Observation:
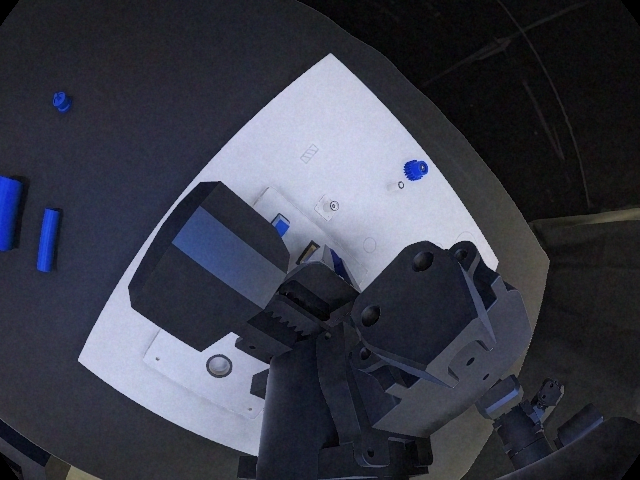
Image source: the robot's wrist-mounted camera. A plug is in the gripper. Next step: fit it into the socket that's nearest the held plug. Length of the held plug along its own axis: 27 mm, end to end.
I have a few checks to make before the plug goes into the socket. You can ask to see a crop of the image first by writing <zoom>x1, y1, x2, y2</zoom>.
<zoom>250, 210, 350, 310</zoom>
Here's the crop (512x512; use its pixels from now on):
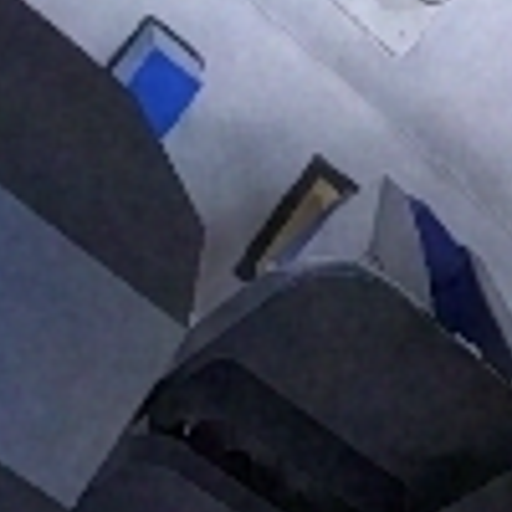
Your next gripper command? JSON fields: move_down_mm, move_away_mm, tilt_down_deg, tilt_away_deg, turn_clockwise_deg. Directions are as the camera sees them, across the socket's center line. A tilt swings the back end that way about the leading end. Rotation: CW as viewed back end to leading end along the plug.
{"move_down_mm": 0.1, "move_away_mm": 1.6, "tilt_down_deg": -10, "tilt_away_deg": 0, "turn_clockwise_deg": 0}
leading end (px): (324, 242)
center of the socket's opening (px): (308, 240)
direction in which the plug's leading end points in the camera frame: [-0.38, -0.17, 0.91]
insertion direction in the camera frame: [-0.41, 0.00, 0.91]
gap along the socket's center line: 10.5 mm
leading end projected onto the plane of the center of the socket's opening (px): (299, 238)
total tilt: 10°
